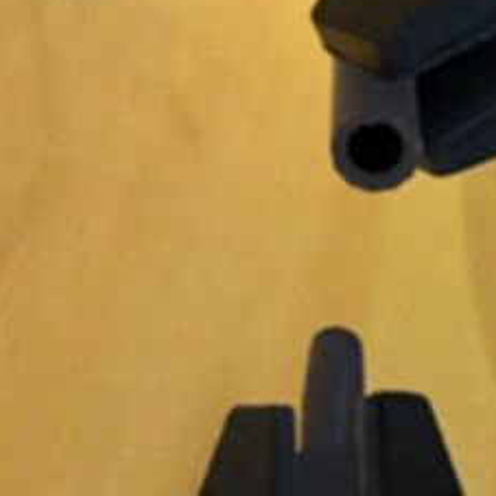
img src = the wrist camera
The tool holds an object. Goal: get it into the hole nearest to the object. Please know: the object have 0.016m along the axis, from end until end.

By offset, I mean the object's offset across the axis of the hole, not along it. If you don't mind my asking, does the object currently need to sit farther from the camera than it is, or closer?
closer

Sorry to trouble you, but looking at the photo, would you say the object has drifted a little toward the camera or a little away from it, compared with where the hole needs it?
away
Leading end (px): (336,349)
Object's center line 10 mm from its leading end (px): (330,450)
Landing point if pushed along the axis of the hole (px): (341,234)
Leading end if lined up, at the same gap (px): (375,257)
